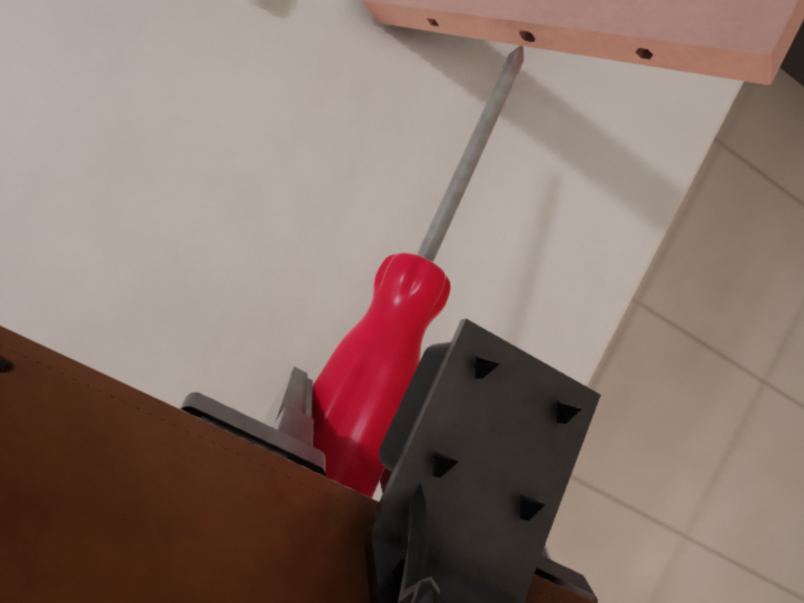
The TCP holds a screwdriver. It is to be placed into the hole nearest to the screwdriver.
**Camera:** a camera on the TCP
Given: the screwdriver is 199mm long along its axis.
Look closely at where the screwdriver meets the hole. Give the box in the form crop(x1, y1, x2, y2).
crop(450, 0, 570, 120)
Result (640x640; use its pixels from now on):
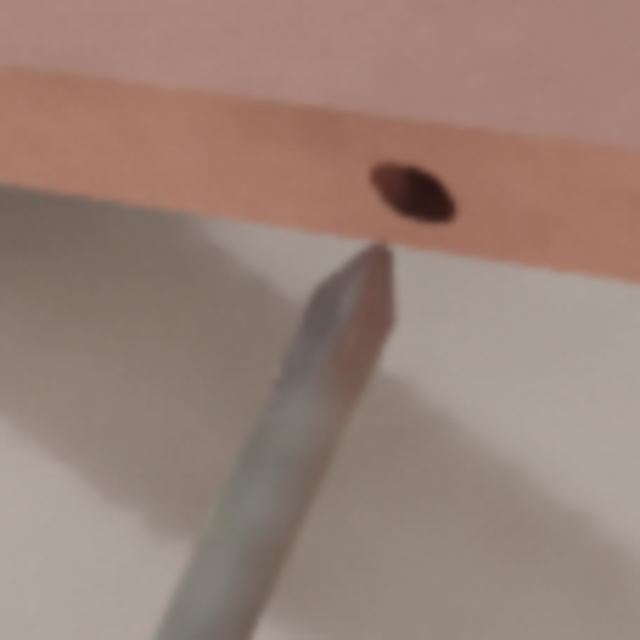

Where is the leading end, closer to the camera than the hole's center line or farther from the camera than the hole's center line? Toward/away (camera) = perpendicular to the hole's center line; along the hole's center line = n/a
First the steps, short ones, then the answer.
Leading end at (381, 248), hole at (413, 193)
Gap along the axis ≈ 5.5 mm
Pushed straight in, it lands at (418, 178)
Its miss has a component of 15.4 px closer to the camera
Scale that way ≈ 7.66 px/mm
Offset = 15.4 / 7.66 = 2.0 mm
Answer: Closer

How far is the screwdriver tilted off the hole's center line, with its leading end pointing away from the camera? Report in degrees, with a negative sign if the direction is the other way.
+15

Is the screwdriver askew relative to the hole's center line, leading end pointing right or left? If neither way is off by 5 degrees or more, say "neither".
neither
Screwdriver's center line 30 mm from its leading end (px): (221, 594)
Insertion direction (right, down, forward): [0.47, -0.88, 0.05]
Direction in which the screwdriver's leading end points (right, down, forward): [0.40, -0.87, 0.30]
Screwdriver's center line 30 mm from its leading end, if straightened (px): (174, 635)
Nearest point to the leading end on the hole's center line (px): (376, 262)
